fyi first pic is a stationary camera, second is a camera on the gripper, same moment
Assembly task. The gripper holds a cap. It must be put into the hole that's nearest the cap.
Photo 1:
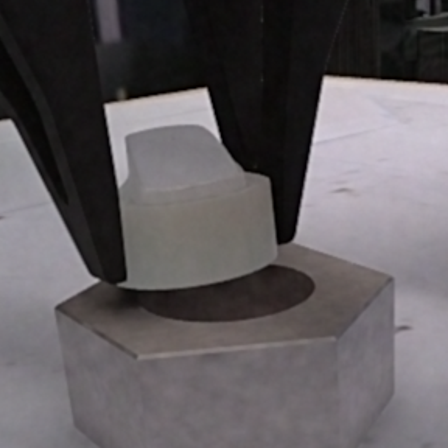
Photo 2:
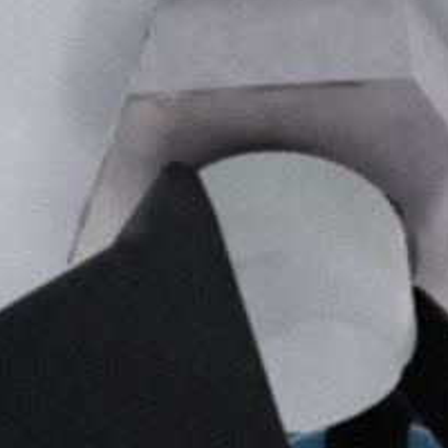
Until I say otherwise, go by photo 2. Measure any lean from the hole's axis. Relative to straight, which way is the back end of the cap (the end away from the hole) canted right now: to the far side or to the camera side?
Camera side
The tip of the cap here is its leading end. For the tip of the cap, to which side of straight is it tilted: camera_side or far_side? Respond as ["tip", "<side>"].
["tip", "far_side"]
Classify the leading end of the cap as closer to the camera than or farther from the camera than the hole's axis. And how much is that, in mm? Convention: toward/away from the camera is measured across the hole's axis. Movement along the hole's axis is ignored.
closer, 6 mm
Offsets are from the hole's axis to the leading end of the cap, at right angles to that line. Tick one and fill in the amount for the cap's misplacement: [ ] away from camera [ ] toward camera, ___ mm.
Toward camera, 6 mm
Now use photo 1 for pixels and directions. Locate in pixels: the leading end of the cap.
[194, 264]
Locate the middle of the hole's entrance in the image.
[227, 289]
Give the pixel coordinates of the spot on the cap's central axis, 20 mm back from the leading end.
[176, 157]
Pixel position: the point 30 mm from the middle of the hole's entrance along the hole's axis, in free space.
[213, 127]
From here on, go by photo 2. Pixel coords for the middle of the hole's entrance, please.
[293, 258]
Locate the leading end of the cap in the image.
[278, 255]
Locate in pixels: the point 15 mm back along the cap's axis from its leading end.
[272, 346]
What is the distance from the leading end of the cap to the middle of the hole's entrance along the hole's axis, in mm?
5 mm
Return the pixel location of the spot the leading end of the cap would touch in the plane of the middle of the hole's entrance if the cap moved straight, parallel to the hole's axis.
[280, 228]
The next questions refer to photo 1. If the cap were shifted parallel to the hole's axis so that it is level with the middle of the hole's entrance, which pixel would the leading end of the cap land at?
[196, 288]
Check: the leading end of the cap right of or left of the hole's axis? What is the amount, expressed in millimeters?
left, 6 mm
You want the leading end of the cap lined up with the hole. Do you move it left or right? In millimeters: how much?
right, 6 mm
